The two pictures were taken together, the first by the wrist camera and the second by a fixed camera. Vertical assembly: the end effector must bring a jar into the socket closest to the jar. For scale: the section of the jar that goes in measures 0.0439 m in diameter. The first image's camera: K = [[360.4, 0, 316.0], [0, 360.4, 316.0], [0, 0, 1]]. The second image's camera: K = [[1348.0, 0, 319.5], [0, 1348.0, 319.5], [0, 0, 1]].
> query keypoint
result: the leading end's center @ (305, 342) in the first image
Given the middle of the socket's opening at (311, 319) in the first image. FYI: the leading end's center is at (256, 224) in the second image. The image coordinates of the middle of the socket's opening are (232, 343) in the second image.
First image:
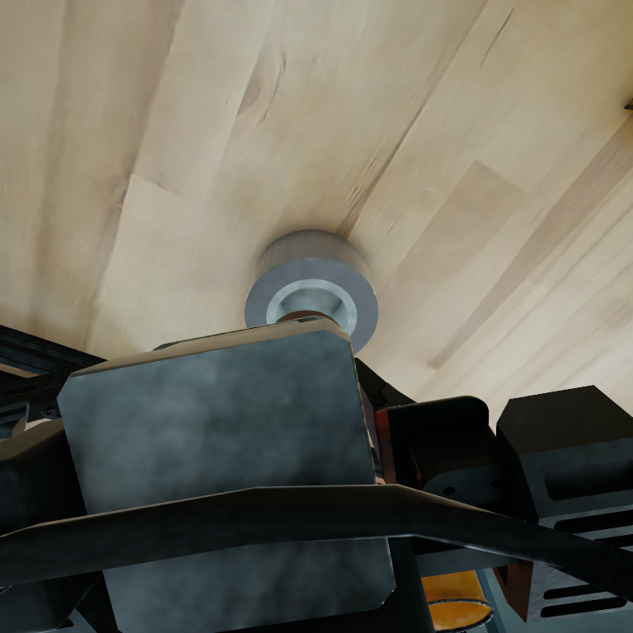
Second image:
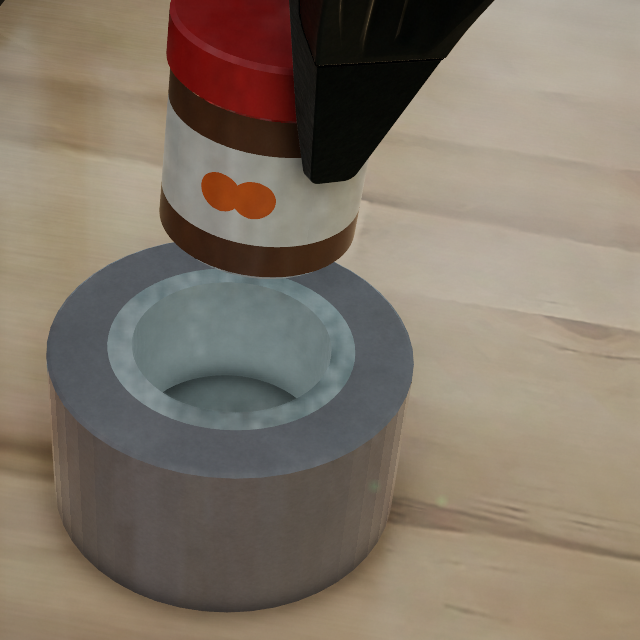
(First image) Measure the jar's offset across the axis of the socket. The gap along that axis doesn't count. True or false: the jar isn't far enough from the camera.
True
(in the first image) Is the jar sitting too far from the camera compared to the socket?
No
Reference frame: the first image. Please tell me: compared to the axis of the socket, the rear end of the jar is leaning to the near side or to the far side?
Near side
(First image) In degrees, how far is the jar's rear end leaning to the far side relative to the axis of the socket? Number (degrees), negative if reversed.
-3.2
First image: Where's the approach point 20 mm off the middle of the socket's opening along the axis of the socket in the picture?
(312, 337)
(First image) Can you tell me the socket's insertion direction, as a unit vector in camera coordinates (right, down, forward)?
[-0.03, -0.56, 0.83]
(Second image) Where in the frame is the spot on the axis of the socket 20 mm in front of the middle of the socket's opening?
(235, 276)
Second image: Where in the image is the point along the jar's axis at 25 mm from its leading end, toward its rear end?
(269, 128)
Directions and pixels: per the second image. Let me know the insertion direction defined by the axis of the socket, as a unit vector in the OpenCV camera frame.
[-0.08, 0.77, 0.63]
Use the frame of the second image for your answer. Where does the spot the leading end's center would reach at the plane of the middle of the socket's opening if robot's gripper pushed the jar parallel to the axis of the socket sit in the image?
(250, 329)
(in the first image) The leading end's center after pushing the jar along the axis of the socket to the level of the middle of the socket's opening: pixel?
(305, 311)
